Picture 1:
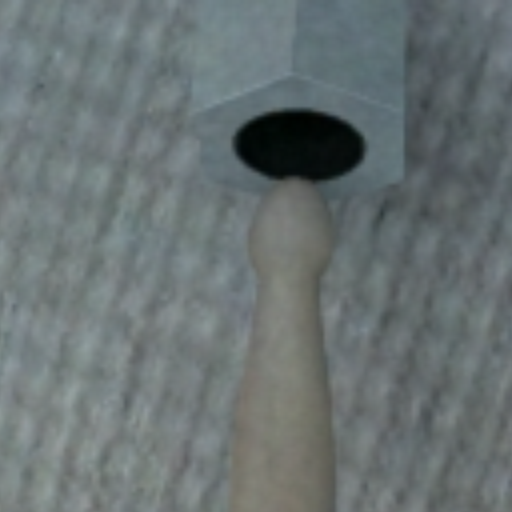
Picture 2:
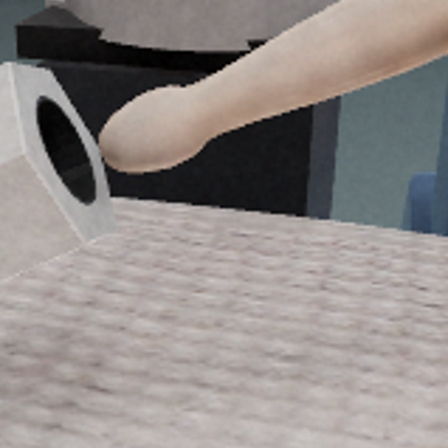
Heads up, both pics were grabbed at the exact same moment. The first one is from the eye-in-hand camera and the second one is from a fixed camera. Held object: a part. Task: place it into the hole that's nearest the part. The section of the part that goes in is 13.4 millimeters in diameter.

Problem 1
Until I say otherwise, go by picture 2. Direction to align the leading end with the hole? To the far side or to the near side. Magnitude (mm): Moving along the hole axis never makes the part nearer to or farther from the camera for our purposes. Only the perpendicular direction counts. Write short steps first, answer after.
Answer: Picture 2: leading end at x=102, y=153, hole at x=67, y=149
Picture 1: leading end at x=295, y=183, hole at x=299, y=147
Let g be the gap along the axis, d the offset away from picture 2's camera, and s the offset downward in picture 2
s ≈ 3.2 mm
In picture 2 it looks 5.2 mm out along the axis: 0.95 g + 0.31 d = 5.2
In picture 1 it looks -0.3 mm across the axis (right is positive): 0.95 d - 0.3 s = -0.3
Solving: g = 5.2 mm, d = 0.7 mm
Final answer: 0.7 mm to the near side
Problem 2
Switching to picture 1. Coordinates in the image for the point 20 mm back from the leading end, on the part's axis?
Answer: x=290, y=287
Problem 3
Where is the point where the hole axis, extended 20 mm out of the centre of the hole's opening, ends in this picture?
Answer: x=293, y=247
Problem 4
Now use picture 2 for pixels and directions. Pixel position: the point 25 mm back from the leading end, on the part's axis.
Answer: x=238, y=94
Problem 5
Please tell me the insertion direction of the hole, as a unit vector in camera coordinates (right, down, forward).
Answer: [-0.87, 0.38, 0.31]
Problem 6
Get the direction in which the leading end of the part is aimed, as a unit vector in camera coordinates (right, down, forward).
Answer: [-0.89, 0.37, 0.28]
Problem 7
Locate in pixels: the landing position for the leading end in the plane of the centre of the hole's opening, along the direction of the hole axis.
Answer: x=76, y=166
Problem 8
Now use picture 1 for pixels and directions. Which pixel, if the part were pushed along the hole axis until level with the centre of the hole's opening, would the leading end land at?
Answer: x=297, y=159
